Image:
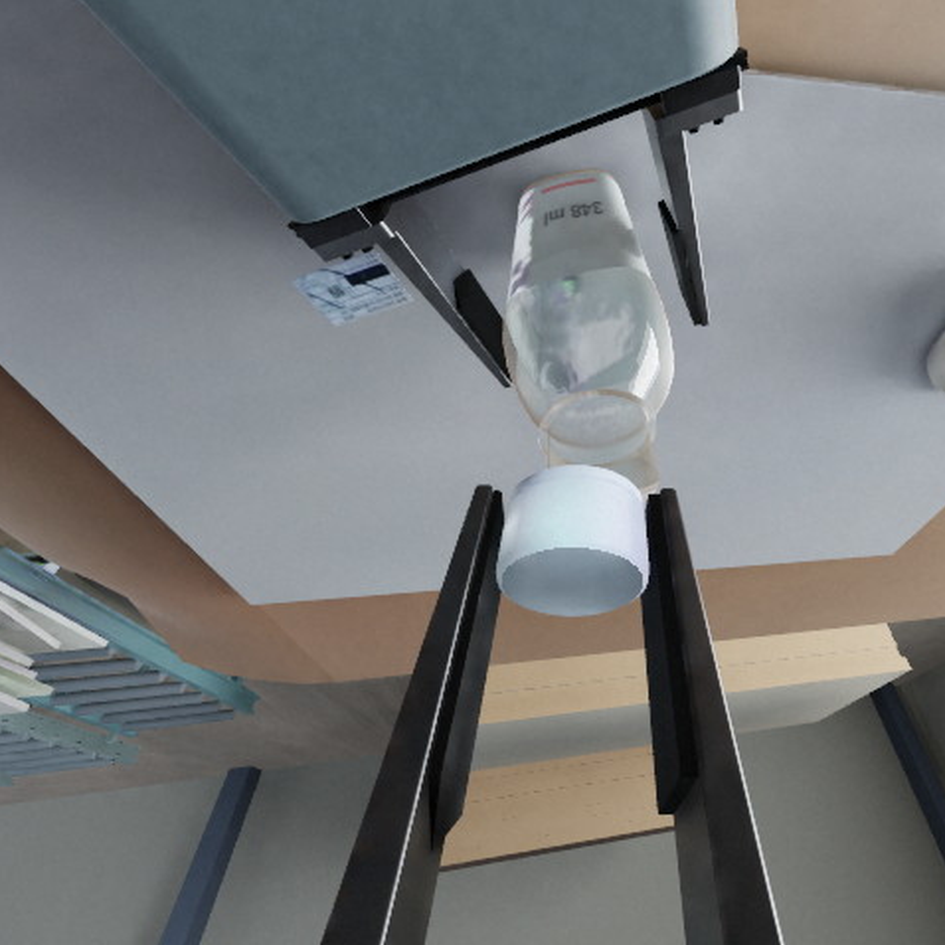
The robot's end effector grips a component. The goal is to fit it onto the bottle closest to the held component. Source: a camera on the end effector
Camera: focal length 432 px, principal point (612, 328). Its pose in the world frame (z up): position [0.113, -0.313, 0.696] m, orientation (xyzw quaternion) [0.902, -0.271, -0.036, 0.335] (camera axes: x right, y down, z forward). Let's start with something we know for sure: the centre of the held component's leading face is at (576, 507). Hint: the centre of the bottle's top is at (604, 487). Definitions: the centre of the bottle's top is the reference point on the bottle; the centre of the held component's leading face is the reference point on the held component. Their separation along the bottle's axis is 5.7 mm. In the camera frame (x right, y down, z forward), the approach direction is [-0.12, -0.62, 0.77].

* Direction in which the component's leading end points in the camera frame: [-0.02, -0.57, 0.82]
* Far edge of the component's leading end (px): (580, 543)
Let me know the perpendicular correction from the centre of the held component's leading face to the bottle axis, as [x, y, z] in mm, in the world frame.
[6.7, -5.0, 0.0]
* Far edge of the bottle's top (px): (605, 516)
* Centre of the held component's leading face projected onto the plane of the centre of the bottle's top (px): (575, 489)
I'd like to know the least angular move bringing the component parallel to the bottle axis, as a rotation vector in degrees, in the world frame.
[6, 2, 0]
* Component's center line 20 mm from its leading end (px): (573, 582)
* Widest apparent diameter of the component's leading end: 134 px
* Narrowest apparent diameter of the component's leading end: 78 px
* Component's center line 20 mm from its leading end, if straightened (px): (581, 584)
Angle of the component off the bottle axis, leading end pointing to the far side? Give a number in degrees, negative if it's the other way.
+4
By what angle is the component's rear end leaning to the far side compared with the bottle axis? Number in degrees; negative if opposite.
-4
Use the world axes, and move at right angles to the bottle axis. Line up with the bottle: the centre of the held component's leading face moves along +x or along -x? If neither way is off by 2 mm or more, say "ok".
+x
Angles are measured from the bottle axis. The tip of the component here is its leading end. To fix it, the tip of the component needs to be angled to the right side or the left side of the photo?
It needs to be angled to the left side.
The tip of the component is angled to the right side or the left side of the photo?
It is angled to the right side.
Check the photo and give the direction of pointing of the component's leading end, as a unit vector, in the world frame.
[0.04, -0.11, -0.99]
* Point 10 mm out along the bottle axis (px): (608, 520)
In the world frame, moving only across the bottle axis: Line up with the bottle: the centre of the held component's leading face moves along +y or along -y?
-y
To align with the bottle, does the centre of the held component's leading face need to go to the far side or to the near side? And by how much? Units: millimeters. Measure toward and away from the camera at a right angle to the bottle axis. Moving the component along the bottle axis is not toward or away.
Far side, 0.9 mm
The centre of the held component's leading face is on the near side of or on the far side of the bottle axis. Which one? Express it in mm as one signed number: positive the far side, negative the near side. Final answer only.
-0.9
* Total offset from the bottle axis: 8.4 mm
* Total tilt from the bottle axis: 7°
